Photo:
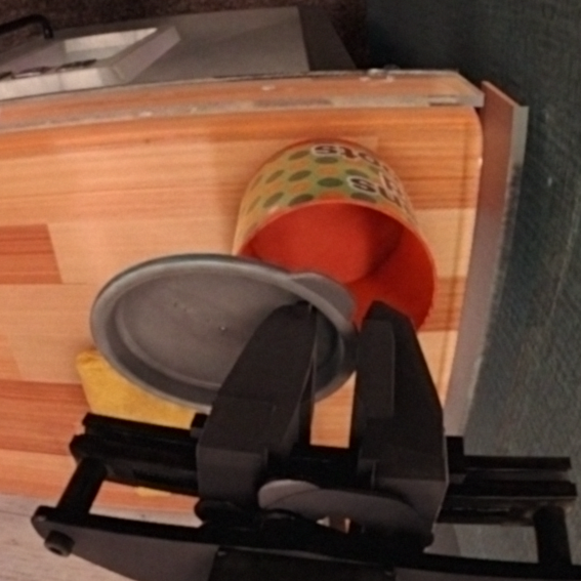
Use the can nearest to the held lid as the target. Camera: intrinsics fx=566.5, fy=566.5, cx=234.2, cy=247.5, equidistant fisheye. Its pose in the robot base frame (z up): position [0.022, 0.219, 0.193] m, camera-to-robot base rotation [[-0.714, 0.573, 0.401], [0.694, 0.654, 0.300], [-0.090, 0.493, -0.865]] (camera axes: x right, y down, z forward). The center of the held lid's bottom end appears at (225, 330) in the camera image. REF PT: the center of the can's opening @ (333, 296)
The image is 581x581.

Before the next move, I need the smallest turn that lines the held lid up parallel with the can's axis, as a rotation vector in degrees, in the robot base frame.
[11, -12, 0]
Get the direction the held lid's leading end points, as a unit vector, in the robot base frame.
[-0.21, -0.18, -0.96]
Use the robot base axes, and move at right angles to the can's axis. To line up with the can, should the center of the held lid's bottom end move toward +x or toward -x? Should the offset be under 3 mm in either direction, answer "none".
-x
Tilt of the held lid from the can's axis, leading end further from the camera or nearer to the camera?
nearer
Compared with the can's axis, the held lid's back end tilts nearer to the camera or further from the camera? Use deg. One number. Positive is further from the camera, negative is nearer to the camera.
+16
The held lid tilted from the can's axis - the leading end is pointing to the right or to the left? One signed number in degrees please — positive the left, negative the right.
-2
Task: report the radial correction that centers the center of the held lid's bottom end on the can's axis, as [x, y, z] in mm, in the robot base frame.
[-15.3, 25.9, 0.0]
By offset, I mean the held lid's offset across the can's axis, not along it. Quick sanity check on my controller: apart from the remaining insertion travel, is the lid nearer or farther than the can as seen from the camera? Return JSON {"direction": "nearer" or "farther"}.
{"direction": "nearer"}
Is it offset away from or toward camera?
Toward
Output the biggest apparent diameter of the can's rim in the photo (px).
204 px
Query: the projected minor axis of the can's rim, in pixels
169 px
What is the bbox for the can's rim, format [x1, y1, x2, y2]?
[230, 202, 434, 373]
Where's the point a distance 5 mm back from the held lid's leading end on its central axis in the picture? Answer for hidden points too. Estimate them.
(223, 347)
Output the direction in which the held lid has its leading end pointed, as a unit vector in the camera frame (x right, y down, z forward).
[0.11, -0.71, 0.69]
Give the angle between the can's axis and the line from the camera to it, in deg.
35°
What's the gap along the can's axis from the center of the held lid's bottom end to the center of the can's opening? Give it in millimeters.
29 mm
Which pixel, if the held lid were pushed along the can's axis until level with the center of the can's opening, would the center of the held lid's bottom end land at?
(236, 269)
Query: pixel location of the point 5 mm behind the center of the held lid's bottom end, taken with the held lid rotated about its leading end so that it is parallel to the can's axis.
(223, 343)
